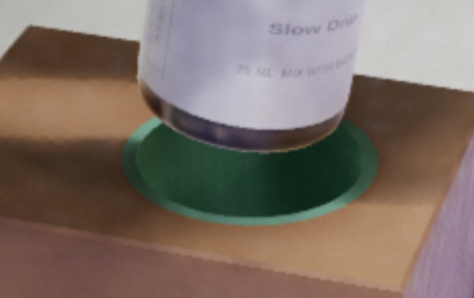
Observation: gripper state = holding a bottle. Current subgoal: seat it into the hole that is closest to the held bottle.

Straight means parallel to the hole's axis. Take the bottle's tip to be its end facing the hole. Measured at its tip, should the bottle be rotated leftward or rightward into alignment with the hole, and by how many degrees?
Rightward, 8°
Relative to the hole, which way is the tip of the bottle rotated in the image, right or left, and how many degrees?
Left, 8 degrees
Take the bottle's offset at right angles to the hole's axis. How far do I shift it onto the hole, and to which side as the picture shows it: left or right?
1.4 mm to the right
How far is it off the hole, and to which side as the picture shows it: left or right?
1.4 mm to the left
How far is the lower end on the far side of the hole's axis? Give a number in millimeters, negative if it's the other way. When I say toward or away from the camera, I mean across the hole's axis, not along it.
-3.0
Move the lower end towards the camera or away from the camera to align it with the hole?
away
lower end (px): (238, 106)
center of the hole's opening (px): (250, 157)
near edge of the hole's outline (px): (249, 217)
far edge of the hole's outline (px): (250, 102)
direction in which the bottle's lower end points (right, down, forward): [-0.15, 0.80, 0.58]
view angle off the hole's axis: 60°
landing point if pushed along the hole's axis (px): (237, 171)
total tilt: 8°
